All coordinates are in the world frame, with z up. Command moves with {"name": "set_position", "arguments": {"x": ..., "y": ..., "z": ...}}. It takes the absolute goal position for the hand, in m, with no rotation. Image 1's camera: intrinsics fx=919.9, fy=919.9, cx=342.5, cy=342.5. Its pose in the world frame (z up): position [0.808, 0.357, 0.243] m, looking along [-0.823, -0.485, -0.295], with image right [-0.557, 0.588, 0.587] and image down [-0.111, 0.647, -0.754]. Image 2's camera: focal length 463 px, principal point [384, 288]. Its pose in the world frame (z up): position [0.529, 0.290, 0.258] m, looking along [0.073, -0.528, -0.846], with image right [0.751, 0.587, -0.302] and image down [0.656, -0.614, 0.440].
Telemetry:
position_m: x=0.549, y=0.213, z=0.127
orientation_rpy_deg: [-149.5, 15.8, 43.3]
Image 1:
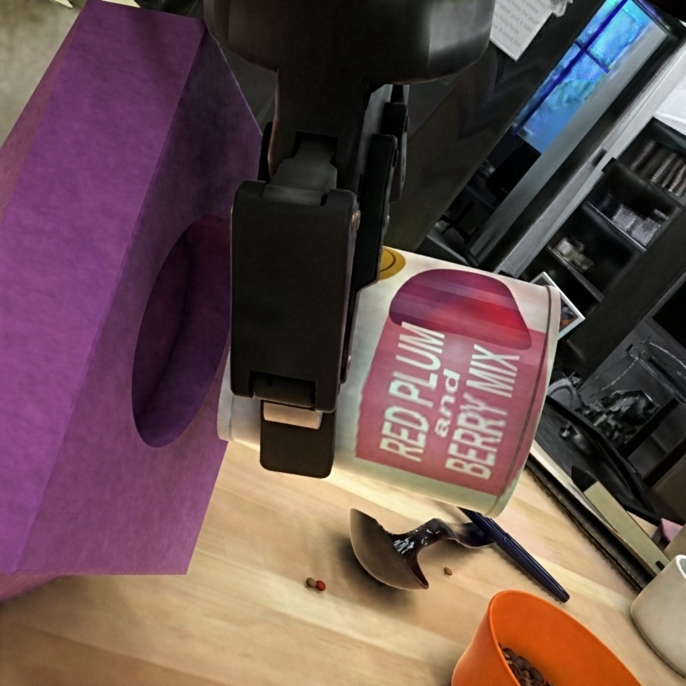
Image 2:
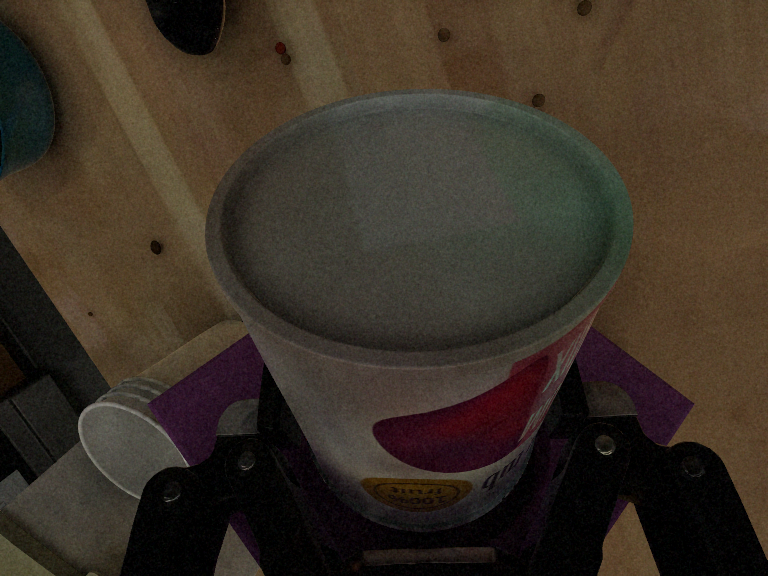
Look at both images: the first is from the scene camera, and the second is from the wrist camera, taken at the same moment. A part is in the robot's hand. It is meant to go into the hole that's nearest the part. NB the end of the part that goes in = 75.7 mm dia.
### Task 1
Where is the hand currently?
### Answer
x=0.549, y=0.213, z=0.127
